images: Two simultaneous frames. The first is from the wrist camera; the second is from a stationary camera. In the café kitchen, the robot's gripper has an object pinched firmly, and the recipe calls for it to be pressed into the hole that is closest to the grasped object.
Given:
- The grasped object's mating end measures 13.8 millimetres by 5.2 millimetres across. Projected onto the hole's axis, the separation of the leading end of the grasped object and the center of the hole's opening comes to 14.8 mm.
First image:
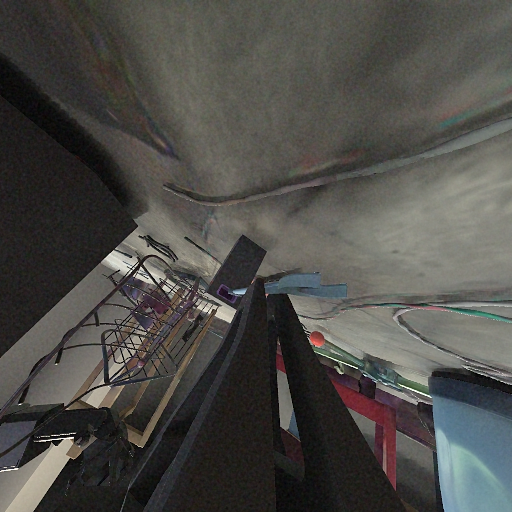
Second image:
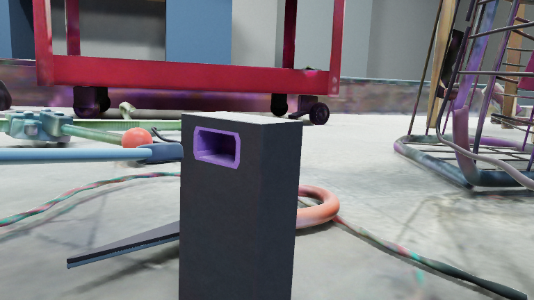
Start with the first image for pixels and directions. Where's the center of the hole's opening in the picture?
[227, 293]
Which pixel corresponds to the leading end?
[233, 292]
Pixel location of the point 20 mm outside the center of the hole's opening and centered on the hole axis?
[233, 292]
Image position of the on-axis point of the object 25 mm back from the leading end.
[240, 291]
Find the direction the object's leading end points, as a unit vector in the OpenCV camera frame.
[-0.34, 0.23, 0.91]
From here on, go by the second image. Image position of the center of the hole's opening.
[215, 146]
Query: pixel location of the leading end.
[177, 153]
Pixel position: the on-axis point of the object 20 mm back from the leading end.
[120, 154]
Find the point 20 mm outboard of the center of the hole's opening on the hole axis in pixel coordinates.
[166, 153]
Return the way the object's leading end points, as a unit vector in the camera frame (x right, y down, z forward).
[0.57, -0.01, 0.82]
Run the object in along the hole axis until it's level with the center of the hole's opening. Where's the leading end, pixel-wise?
[212, 149]
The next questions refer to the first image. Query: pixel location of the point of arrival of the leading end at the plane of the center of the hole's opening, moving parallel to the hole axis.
[229, 293]
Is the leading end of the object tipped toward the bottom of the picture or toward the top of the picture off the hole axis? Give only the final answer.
up
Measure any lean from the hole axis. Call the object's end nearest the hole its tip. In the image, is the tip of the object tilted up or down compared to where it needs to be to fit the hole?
up
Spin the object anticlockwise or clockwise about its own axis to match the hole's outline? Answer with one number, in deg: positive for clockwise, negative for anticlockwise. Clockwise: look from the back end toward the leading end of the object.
16
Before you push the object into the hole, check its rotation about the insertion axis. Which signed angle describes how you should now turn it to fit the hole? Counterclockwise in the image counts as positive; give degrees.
-16°
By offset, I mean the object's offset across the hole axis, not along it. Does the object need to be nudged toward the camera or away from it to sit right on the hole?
Toward it
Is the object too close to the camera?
No.
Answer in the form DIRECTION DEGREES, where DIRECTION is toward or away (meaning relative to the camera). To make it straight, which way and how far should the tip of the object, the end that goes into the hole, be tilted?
toward 6
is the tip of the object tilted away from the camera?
yes
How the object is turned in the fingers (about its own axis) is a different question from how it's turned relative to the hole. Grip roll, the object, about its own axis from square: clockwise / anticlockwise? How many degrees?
anticlockwise, 5°
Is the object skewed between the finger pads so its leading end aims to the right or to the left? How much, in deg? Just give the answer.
left, 1°
